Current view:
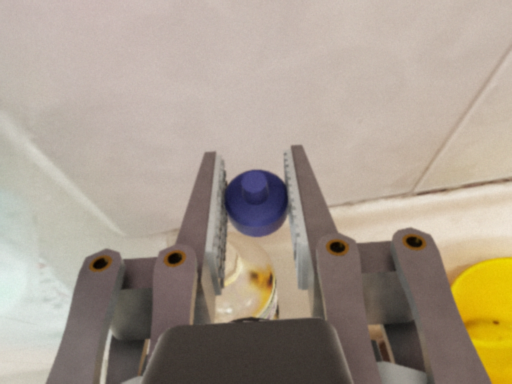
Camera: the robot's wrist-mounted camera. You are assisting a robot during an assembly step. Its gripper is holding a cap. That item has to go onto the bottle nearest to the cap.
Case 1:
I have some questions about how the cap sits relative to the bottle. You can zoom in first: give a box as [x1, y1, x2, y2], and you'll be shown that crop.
[130, 150, 340, 360]
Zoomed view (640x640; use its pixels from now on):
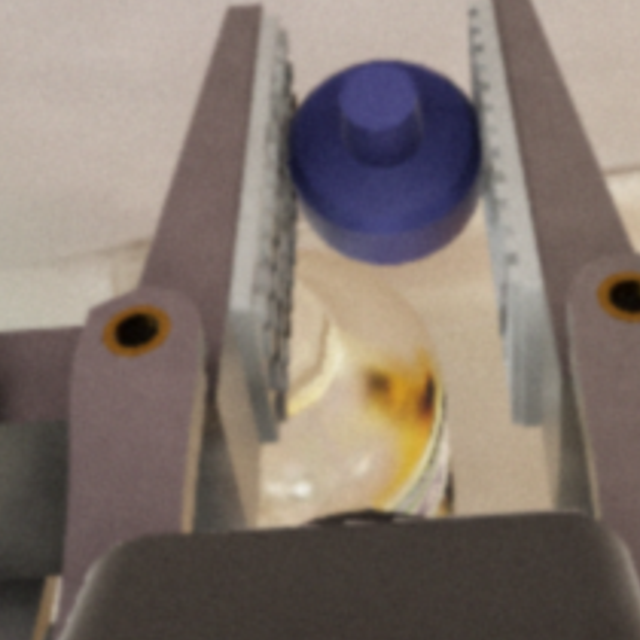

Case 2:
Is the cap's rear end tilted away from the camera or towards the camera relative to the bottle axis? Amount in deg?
away, 1.6°

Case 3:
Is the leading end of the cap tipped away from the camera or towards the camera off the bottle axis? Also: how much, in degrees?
towards, 1.6°

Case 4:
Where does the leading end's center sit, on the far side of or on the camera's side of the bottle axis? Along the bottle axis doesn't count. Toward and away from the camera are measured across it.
far side

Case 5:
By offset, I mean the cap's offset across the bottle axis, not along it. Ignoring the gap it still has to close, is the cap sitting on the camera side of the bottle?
No

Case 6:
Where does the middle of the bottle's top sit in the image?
(261, 330)

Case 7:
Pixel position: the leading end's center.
(389, 177)

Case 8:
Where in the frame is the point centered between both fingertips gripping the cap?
(382, 80)

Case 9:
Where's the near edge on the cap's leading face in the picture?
(421, 259)

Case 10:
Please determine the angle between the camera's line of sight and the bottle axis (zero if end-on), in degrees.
19.2°

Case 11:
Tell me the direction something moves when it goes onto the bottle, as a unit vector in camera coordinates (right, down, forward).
[0.07, 0.44, 0.89]

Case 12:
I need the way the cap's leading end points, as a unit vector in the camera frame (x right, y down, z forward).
[0.06, 0.47, 0.88]

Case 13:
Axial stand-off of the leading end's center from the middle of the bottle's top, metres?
0.028 m

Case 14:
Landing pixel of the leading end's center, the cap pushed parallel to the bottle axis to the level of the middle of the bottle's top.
(400, 250)

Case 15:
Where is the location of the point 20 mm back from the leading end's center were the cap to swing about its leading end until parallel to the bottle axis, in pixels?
(378, 109)

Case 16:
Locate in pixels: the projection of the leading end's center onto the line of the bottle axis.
(226, 269)
